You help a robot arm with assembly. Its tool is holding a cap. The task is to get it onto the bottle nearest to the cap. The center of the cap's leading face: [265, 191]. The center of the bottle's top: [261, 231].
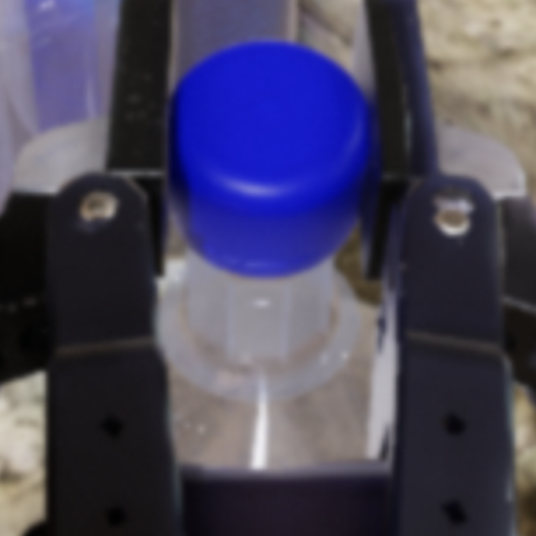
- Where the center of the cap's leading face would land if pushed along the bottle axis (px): [263, 229]
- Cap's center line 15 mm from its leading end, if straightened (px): [268, 114]

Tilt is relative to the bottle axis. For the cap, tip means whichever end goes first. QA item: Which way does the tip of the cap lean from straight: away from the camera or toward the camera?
The tip leans 14° away from the camera.
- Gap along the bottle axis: 8.2 mm
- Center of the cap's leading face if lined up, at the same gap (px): [262, 192]
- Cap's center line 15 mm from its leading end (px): [268, 134]
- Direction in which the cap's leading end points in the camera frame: [-0.07, 0.66, 0.75]
